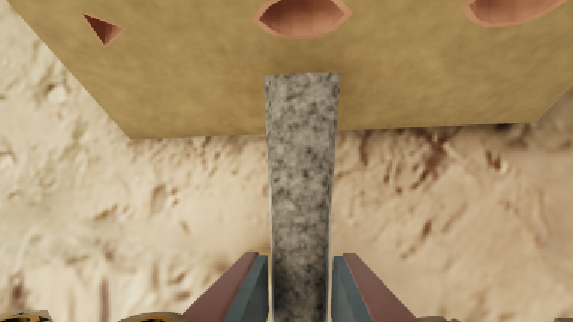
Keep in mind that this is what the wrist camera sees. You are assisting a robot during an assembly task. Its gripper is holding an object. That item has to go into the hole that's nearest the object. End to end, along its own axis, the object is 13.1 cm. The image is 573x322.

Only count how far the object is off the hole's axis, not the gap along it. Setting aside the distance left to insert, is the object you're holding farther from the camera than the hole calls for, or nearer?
Farther

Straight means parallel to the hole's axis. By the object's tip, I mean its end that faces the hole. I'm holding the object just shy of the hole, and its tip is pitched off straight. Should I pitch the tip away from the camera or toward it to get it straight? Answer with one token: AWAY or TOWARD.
AWAY

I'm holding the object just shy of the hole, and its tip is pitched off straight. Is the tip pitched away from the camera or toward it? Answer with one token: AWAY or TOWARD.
TOWARD

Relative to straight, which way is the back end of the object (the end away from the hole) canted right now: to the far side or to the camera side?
Far side
